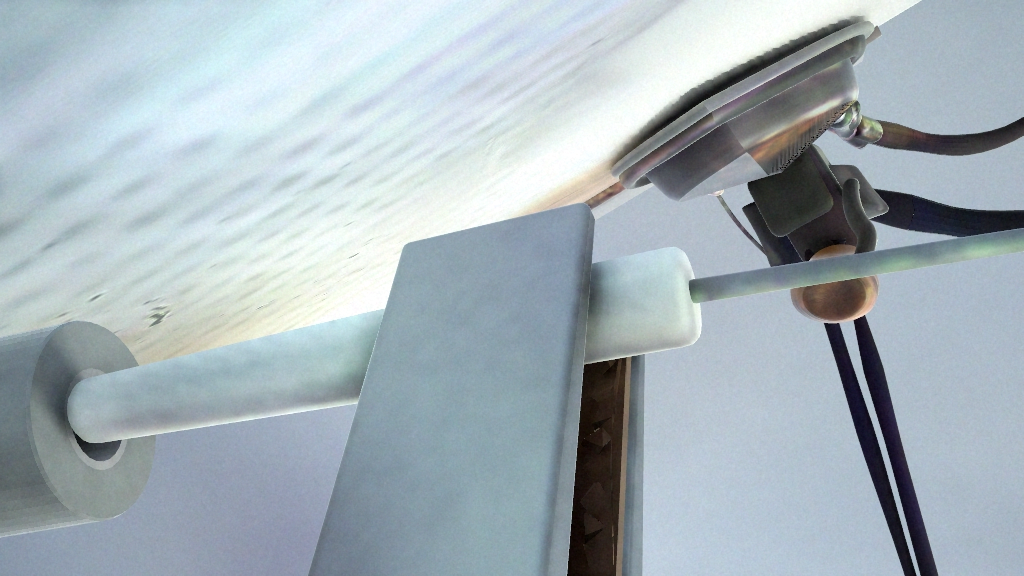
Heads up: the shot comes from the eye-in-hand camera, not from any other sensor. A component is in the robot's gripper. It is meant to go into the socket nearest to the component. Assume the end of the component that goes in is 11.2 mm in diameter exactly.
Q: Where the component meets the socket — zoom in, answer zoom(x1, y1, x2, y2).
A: zoom(0, 186, 390, 576)
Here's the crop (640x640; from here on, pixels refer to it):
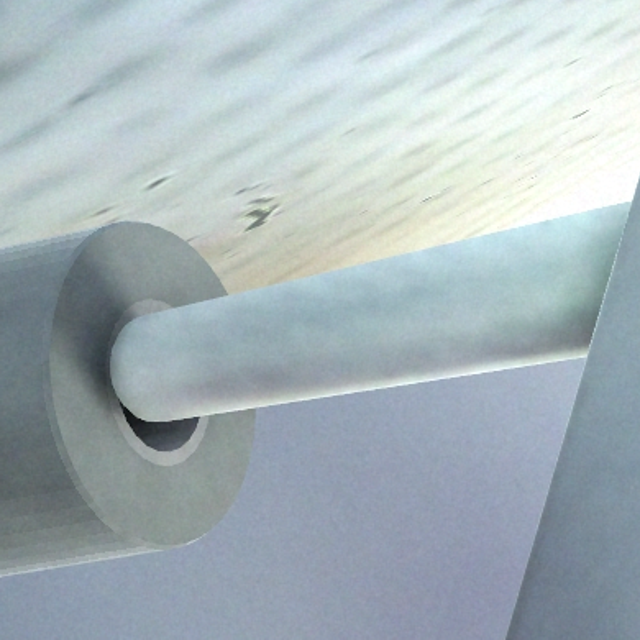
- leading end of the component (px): [139, 371]
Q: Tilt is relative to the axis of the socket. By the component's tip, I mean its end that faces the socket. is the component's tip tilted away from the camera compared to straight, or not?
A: yes
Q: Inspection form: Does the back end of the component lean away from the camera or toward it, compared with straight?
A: The back end leans 3° toward the camera.
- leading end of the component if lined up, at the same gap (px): [172, 379]
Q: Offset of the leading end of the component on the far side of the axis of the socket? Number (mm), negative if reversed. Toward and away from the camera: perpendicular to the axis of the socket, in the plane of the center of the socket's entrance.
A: -4.8
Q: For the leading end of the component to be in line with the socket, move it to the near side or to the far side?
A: far side
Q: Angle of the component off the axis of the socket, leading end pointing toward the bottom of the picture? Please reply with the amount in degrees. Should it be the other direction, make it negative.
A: 0
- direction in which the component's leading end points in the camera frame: [-0.93, 0.19, 0.33]
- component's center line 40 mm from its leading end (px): [510, 301]
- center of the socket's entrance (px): [160, 382]
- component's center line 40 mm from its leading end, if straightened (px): [522, 297]
